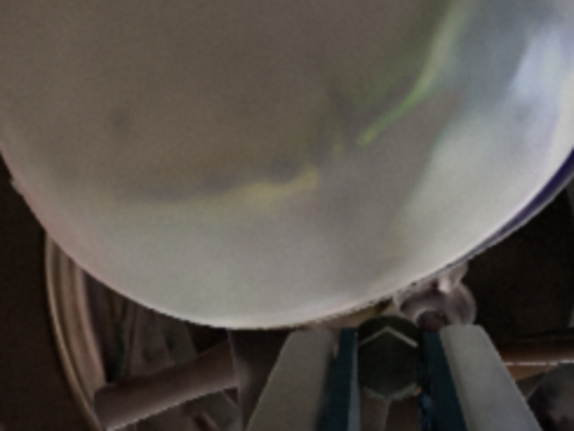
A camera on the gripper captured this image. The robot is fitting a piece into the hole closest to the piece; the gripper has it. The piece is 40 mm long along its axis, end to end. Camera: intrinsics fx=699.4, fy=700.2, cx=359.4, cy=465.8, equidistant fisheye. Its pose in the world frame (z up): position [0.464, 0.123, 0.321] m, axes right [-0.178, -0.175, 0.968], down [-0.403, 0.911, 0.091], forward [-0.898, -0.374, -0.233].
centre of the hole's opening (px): [429, 324]
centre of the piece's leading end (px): [394, 325]
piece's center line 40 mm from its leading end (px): [387, 365]
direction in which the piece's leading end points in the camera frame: [0.07, -0.33, 0.94]
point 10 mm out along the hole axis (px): [421, 332]
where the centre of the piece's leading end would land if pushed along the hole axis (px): [413, 309]
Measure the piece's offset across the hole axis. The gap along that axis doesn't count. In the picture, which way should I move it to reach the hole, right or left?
right
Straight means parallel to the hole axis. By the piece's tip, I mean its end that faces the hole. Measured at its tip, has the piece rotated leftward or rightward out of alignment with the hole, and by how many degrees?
Leftward, 10°
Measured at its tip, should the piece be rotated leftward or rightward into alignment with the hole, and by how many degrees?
Rightward, 10°
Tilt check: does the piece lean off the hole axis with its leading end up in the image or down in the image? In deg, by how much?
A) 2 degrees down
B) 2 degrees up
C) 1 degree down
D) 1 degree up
A
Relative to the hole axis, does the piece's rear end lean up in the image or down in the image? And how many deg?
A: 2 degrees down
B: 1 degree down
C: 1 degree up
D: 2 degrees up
D
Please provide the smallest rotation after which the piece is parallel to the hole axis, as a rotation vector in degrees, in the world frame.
[-7, 7, 2]
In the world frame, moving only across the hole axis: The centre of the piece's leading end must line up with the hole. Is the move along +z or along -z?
+z
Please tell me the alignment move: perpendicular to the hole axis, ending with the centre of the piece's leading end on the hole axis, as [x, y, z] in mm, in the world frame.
[-2.2, 2.2, 3.5]
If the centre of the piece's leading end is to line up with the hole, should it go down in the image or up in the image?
down
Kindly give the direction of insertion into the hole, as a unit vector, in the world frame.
[-0.71, -0.71, 0.00]
